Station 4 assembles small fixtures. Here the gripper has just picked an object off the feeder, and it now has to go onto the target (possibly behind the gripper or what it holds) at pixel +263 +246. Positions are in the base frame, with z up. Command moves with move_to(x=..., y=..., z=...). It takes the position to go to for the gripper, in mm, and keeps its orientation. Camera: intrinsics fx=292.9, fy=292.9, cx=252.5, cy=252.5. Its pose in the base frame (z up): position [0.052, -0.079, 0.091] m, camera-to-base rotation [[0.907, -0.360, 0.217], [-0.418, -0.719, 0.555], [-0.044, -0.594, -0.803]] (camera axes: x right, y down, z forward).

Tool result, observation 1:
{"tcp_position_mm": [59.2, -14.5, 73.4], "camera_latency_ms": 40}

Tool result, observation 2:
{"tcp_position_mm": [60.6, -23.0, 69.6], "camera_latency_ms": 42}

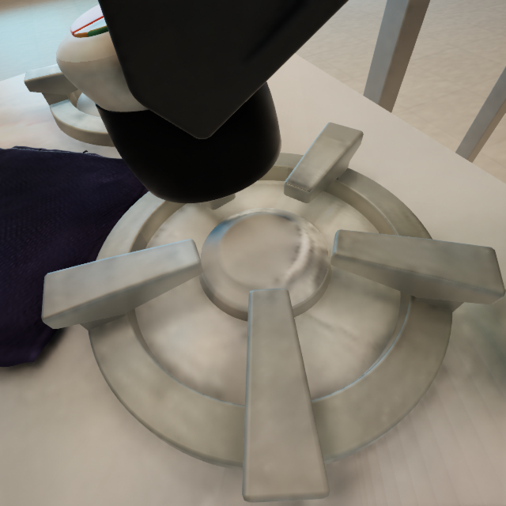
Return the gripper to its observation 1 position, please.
move_to(x=59.2, y=-14.5, z=73.4)
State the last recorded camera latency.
42 ms
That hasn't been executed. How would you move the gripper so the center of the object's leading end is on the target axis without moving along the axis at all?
move_to(x=75.1, y=-20.6, z=69.6)
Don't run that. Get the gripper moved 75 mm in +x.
move_to(x=135.6, y=-23.0, z=69.6)
